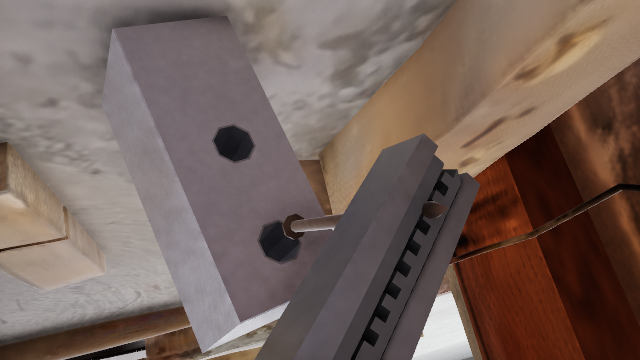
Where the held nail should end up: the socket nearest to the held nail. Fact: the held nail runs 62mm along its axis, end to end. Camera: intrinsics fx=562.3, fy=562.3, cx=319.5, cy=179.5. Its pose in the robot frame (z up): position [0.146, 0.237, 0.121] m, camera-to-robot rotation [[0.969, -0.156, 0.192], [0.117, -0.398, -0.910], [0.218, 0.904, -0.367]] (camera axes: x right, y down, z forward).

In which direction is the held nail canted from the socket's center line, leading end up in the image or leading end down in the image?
Up
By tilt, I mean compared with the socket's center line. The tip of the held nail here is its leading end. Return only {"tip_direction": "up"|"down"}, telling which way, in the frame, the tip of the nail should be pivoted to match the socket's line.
{"tip_direction": "down"}
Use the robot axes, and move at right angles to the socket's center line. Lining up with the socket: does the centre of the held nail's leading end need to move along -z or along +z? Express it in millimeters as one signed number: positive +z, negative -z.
-0.1
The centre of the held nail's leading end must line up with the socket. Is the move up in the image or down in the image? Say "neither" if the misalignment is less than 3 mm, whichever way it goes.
neither
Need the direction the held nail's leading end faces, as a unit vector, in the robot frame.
[-0.27, -0.91, -0.31]
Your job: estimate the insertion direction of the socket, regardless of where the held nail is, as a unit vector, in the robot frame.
[-0.29, -0.96, 0.00]
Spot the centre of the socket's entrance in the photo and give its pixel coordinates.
[279, 241]
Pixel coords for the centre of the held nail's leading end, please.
[293, 226]
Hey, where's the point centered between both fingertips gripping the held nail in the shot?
[427, 170]
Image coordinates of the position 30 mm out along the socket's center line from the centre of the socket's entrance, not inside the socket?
[323, 197]
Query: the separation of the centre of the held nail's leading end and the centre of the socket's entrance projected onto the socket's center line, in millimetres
12.1 mm
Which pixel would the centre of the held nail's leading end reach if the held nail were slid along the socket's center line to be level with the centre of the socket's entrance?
[277, 242]
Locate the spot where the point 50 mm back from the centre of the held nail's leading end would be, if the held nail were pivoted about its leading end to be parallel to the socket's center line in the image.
[391, 128]
